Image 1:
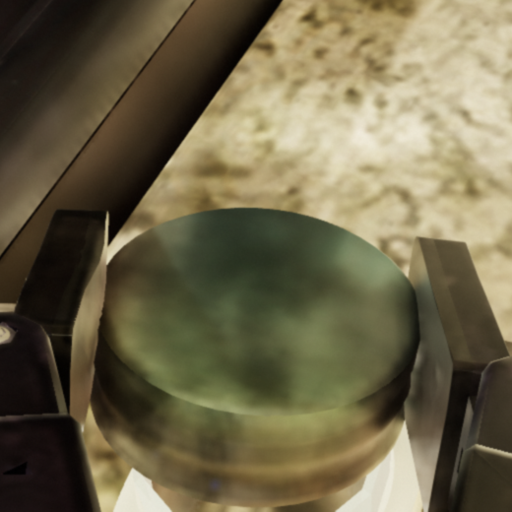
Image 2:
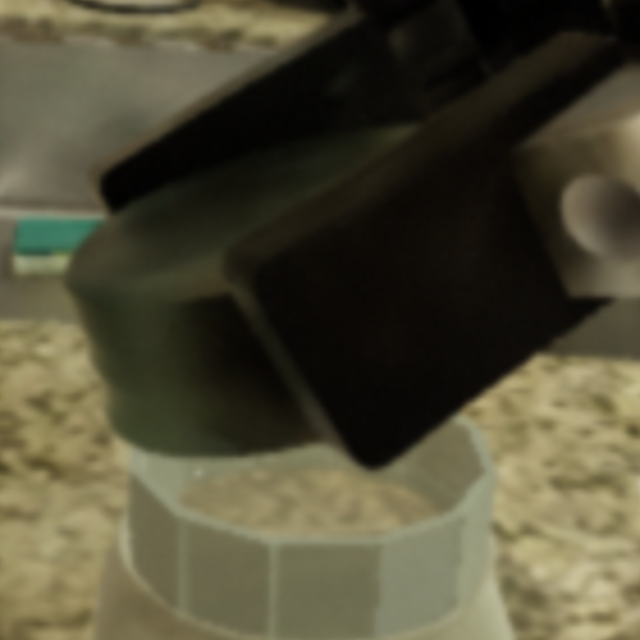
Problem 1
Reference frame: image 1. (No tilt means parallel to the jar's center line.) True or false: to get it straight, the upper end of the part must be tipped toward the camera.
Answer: True

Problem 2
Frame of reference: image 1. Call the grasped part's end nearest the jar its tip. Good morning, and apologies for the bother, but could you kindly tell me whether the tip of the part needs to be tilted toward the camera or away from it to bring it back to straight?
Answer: Away

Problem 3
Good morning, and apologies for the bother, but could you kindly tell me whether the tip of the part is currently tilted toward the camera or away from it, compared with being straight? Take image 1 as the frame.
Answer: Toward

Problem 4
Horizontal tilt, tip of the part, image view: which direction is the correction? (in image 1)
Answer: Right

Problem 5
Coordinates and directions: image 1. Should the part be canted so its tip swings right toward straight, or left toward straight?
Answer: Right
